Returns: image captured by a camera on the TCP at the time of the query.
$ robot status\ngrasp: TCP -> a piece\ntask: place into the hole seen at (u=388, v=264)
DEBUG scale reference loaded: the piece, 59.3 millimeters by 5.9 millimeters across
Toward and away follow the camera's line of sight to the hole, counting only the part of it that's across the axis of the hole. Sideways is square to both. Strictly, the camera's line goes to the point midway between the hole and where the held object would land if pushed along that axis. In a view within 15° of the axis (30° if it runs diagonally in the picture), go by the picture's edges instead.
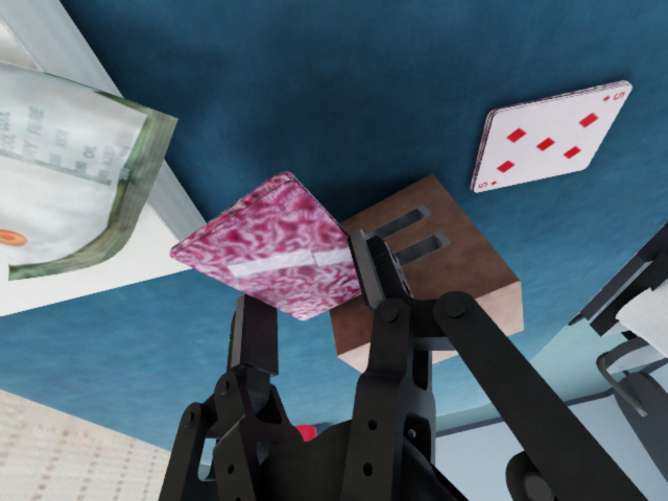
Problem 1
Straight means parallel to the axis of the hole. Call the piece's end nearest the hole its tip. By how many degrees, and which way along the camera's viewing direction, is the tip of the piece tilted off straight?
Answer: 5° away from the camera
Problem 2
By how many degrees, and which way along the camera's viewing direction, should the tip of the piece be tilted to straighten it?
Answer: 5° toward the camera
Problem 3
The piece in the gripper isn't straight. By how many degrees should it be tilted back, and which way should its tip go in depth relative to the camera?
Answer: 5°, tip toward the camera
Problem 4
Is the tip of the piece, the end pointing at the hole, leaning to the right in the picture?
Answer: Yes
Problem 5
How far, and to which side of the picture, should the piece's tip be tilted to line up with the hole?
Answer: 5° to the left
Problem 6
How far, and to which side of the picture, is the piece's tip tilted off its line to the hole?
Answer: 5° to the right
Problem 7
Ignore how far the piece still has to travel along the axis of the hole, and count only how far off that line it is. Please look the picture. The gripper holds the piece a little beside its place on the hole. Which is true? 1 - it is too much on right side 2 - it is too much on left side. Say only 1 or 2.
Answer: 2
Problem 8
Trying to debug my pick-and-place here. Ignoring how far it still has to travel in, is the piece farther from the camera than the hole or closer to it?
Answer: Closer
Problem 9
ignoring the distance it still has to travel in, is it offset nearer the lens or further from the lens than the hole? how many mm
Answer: nearer the lens, 1.3 mm
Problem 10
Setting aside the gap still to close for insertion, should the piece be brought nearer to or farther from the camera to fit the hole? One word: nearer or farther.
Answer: farther
